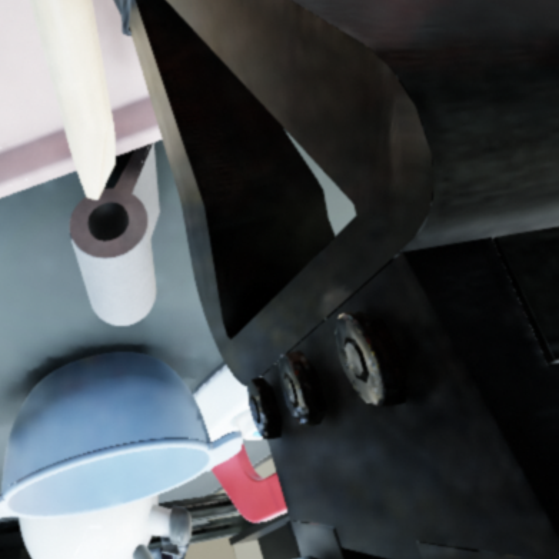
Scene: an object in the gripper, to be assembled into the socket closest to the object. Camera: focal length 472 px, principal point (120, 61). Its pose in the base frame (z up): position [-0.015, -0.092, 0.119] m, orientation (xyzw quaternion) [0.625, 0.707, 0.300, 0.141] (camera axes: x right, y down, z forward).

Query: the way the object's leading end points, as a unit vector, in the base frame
[0.96, 0.29, -0.01]
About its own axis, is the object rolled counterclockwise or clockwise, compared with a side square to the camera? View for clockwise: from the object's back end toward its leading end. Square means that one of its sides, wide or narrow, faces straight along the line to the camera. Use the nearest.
clockwise
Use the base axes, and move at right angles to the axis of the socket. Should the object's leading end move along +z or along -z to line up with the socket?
-z
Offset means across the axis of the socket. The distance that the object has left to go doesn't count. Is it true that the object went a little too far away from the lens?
No
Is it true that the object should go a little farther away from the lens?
Yes
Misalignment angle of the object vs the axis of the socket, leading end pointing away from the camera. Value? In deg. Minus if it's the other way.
1
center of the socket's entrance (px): (108, 221)
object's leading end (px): (101, 180)
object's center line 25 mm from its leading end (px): (87, 119)
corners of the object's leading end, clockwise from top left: (103, 161), (116, 164), (98, 201), (86, 198)
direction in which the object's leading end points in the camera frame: [0.11, 0.77, 0.63]
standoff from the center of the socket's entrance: 24 mm
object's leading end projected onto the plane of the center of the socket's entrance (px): (111, 228)
